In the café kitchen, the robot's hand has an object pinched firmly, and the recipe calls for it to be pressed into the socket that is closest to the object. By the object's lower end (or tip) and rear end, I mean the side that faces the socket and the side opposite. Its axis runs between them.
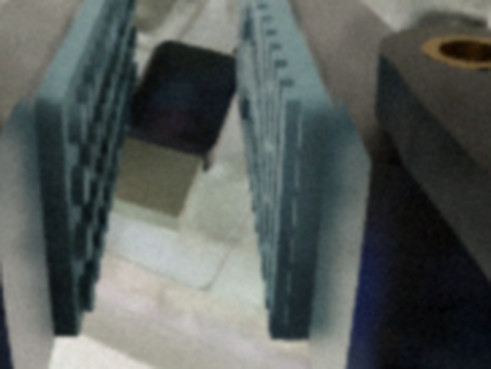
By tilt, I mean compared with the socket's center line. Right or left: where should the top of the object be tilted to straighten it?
left
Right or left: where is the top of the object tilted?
right
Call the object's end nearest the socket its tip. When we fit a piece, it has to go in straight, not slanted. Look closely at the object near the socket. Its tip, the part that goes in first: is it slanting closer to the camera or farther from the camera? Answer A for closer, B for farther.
B
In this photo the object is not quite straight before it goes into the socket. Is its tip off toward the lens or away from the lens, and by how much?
Away from the lens, 3.8°
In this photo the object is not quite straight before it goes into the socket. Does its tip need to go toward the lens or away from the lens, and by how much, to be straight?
Toward the lens, 3.8°
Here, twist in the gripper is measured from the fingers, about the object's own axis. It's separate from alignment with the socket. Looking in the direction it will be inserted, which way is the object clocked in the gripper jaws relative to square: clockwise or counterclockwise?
Clockwise
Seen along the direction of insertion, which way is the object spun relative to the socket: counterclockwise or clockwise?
It's spun counterclockwise.
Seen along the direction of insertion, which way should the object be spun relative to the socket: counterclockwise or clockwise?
It should be spun clockwise.
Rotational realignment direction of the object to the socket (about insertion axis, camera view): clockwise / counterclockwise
clockwise
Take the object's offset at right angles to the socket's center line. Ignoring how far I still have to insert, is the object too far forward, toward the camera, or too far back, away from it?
It's too far back.
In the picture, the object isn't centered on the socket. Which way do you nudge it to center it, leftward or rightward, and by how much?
Rightward, 2.2 mm
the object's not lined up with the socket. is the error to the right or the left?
to the left
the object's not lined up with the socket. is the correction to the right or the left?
to the right
